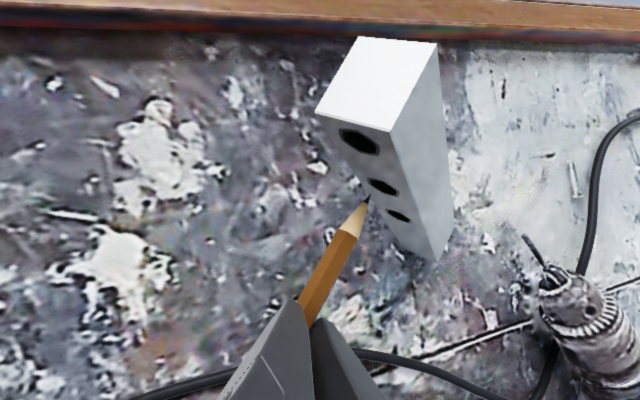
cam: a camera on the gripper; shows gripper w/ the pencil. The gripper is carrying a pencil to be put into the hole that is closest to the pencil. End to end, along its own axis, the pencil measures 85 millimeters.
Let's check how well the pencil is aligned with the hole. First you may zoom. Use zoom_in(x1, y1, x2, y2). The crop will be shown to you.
zoom_in(270, 130, 440, 300)
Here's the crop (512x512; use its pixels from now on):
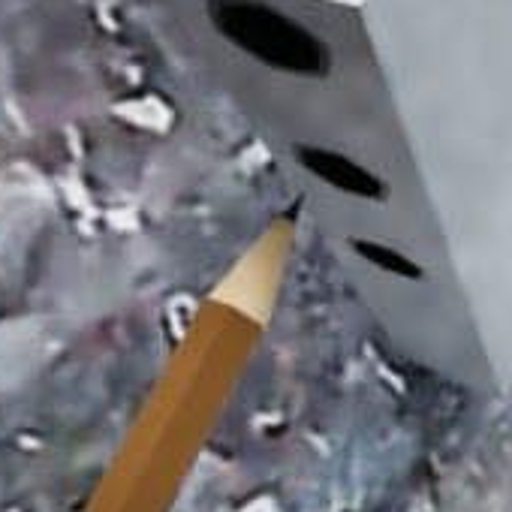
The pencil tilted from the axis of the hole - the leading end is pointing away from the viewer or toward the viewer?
away
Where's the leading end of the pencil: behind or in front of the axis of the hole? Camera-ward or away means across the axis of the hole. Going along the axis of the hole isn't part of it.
in front
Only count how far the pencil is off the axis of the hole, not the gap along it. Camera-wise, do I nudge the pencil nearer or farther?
farther
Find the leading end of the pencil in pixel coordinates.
[304, 189]
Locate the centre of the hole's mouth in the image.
[340, 173]
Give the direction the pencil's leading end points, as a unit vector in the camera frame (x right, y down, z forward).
[0.50, -0.83, 0.25]
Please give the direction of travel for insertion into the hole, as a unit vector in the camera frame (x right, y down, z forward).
[0.48, -0.86, 0.17]
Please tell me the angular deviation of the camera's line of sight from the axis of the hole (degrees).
73
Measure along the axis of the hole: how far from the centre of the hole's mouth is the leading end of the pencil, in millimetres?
6.1 mm
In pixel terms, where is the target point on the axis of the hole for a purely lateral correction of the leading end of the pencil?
[315, 220]
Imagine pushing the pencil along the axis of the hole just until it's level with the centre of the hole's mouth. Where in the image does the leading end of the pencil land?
[331, 138]
